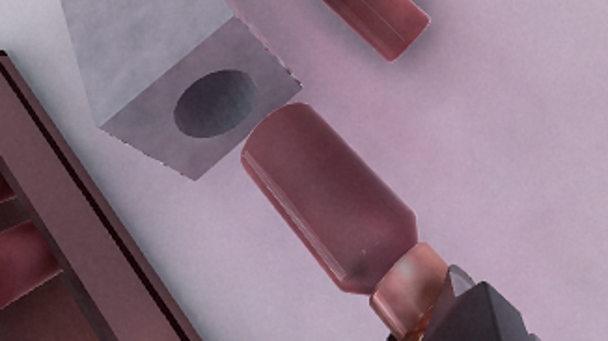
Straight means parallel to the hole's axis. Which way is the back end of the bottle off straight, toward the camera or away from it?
Away from the camera, by 12°.

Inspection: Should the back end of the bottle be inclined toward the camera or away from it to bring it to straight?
The back end should be inclined 12° toward the camera.

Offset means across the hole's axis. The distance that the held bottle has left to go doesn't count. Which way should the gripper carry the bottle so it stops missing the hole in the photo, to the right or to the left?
It should carry it to the left.

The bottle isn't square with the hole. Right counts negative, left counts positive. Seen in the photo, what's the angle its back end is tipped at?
-8°
